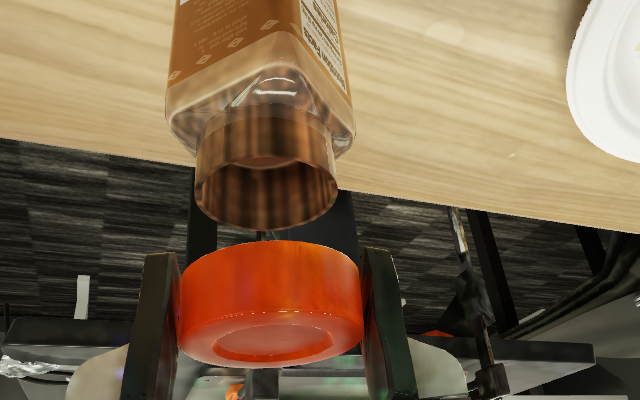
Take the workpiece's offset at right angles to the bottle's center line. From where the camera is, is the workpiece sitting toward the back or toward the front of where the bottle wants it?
back
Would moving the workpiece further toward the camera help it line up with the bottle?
Yes
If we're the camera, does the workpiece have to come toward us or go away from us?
toward us
